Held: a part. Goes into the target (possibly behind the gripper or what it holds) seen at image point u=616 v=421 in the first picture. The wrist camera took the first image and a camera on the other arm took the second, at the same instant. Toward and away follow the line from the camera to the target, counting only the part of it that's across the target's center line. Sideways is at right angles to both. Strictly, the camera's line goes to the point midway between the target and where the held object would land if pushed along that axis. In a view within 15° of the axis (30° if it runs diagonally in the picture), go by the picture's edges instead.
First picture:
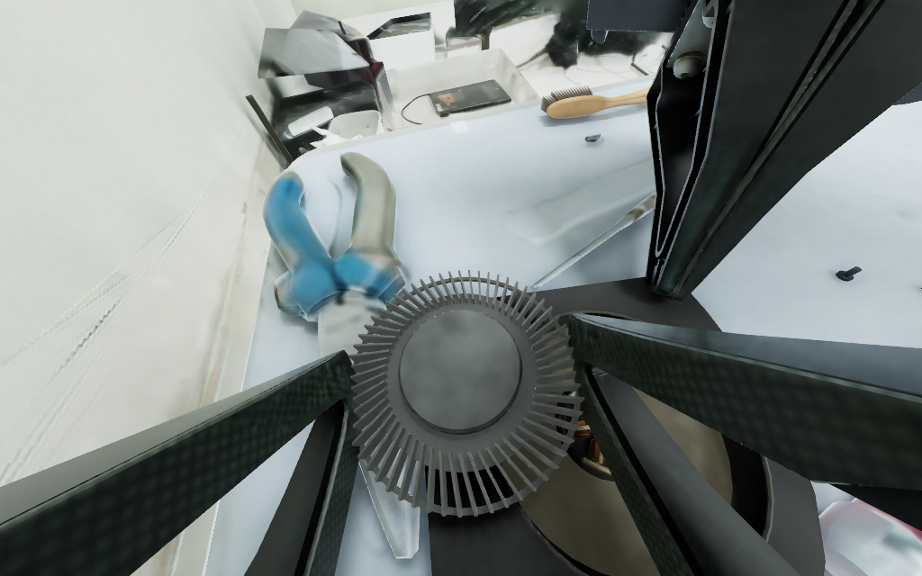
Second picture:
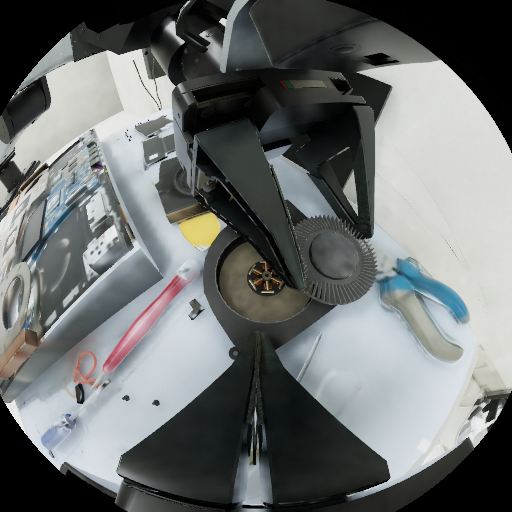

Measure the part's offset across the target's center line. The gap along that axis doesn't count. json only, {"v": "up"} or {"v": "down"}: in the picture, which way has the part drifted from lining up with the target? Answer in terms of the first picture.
{"v": "up"}
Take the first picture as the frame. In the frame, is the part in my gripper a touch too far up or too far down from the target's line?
up
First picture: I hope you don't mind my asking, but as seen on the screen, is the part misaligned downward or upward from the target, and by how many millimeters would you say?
Upward, 12.1 mm
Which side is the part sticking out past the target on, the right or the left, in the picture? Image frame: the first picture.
left
